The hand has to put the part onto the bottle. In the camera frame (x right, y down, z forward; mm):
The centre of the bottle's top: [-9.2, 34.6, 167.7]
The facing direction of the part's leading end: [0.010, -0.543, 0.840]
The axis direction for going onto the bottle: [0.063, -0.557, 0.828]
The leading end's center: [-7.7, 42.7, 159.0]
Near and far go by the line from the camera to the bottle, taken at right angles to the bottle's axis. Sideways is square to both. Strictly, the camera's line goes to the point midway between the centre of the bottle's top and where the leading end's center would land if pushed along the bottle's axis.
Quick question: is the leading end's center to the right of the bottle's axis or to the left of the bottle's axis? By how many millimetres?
2 mm right
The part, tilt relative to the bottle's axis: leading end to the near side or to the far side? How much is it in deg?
1° to the far side
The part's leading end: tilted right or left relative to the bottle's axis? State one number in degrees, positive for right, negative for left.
-3
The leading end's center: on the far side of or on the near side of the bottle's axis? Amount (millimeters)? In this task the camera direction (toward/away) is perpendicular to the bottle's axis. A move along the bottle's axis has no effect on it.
2 mm to the far side
